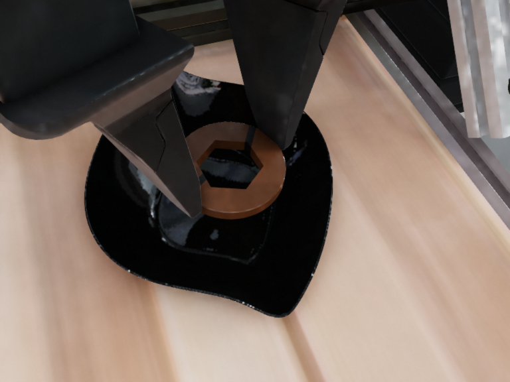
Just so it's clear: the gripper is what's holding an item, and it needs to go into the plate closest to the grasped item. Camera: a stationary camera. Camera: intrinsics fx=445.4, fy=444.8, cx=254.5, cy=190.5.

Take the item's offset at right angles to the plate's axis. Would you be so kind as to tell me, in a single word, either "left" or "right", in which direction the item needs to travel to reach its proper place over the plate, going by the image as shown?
left
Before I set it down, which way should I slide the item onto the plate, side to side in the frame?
Left
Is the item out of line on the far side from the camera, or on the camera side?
On the camera side, 5 mm.
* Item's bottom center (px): [229, 172]
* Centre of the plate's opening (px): [213, 170]
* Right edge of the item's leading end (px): [284, 173]
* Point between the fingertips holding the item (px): [232, 171]
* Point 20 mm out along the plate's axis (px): [212, 133]
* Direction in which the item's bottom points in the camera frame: [-0.08, 0.54, 0.84]
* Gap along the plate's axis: 7 mm
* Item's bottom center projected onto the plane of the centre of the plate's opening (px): [229, 183]
